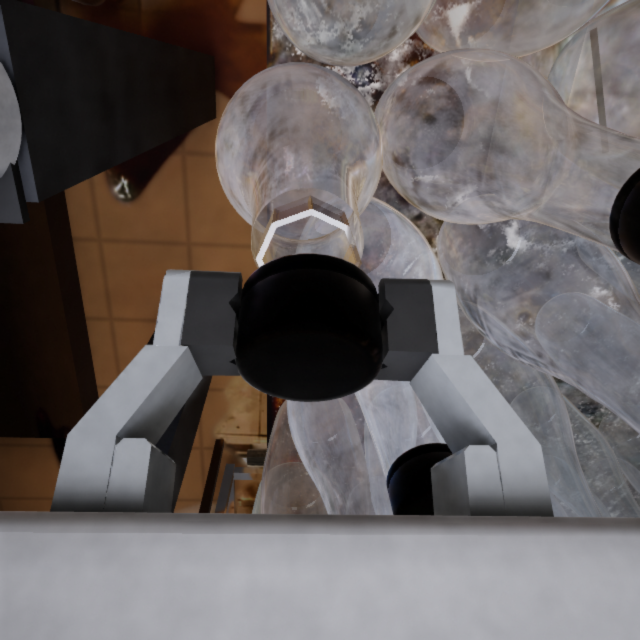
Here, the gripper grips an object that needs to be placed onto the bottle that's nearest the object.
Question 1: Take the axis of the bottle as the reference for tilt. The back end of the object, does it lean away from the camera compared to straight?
Yes
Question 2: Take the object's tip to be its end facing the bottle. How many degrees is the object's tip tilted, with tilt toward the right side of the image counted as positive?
3°
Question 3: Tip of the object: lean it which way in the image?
Left
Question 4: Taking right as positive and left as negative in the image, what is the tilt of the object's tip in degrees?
3°
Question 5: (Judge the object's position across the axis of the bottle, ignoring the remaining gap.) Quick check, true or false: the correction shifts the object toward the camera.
True
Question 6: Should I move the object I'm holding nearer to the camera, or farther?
I should move it nearer.
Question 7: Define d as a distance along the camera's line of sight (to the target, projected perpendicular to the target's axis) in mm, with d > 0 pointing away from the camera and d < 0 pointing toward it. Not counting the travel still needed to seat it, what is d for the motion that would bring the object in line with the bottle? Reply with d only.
-6.0
